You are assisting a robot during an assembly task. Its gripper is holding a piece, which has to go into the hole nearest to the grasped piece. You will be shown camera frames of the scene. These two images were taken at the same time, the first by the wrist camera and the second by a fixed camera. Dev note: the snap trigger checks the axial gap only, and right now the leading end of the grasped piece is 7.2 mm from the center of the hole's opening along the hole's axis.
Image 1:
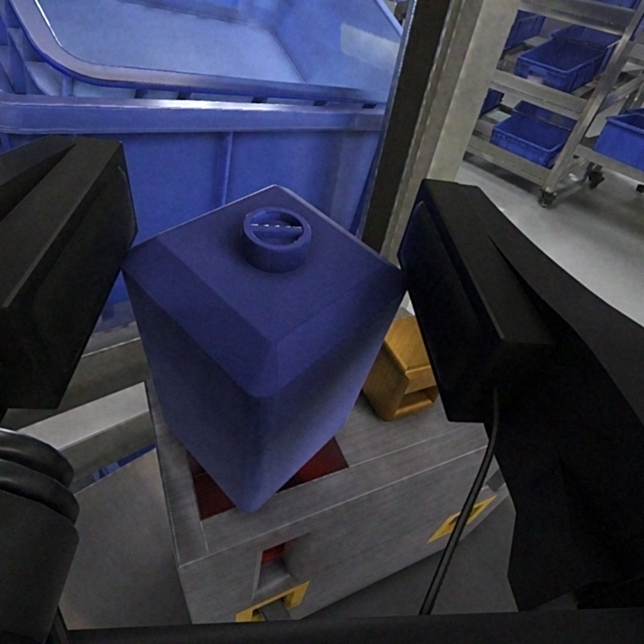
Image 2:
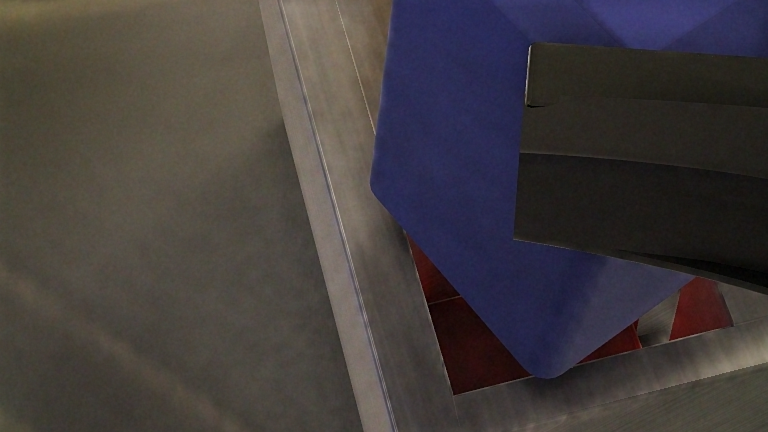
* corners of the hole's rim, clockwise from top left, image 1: (172, 394), (298, 365), (348, 467), (200, 520)
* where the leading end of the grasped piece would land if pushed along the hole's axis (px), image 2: (549, 233)
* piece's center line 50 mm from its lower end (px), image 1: (267, 322)
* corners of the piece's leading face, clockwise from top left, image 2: (358, 179), (560, 52), (744, 242), (541, 390)
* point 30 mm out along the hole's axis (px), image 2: (556, 131)
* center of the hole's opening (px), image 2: (549, 231)
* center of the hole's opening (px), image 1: (257, 429)
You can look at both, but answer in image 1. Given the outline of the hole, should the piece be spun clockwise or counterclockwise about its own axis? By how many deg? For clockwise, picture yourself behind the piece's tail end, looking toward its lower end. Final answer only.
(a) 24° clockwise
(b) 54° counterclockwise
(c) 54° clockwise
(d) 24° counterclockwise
a
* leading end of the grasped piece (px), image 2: (551, 211)
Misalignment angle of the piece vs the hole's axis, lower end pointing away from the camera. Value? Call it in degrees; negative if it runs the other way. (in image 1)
7
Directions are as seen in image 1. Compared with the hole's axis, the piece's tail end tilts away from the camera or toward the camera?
toward
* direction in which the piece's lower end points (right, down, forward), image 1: [-0.16, 0.62, 0.76]
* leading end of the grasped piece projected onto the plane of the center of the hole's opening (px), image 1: (256, 430)
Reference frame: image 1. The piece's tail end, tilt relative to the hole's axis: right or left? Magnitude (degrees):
right, 1°
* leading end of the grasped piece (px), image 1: (257, 418)
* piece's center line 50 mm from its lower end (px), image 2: (614, 22)
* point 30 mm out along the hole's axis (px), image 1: (261, 373)
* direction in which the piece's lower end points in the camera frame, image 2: [-0.07, 0.49, 0.87]
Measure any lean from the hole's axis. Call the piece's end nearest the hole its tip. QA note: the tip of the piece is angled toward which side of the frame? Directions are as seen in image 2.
Left
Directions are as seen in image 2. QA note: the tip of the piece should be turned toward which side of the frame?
Right
